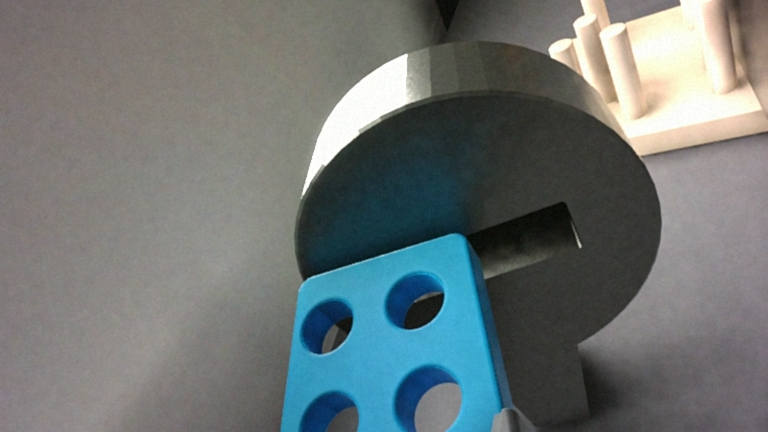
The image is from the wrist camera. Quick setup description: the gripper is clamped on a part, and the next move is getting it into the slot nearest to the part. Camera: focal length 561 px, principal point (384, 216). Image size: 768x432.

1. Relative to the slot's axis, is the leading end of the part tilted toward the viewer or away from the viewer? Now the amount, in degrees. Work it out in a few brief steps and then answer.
If it were straight, the part would be seen about 42° from end-on
It's seen about 55° from end-on
Its tail end leans 55 - 42 = 13° away from the viewer, so its leading end points toward the viewer
Answer: toward, 13°
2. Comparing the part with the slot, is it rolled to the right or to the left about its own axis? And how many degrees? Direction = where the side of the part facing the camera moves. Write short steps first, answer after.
Across its leading end, its midline runs from (310, 288) to (466, 238)
Matched to the slot, that would run from (311, 289) to (465, 237)
So it's rolled about 1° to the right
Answer: right, 1°
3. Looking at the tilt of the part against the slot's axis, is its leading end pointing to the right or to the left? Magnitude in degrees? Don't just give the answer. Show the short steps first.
Leading end at (384, 265)
30 mm back along its center line: (392, 401)
If it were straight, that would be at (376, 381)
The difference has a component of 13.5 px to the right
At about 5.66 px/mm, that's 13.5 / 5.66 = 2.4 mm
Its tail end leans asin(2.4 / 30) = 5° that way, so its leading end points to the left
Answer: left, 5°
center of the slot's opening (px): (472, 259)
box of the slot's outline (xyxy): [367, 200, 583, 308]
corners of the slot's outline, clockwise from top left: (367, 270), (565, 200), (583, 246), (394, 308)
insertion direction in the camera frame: [0.05, -0.59, 0.80]
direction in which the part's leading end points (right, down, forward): [-0.05, -0.77, 0.64]
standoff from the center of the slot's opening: 2.9 mm
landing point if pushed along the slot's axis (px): (385, 256)
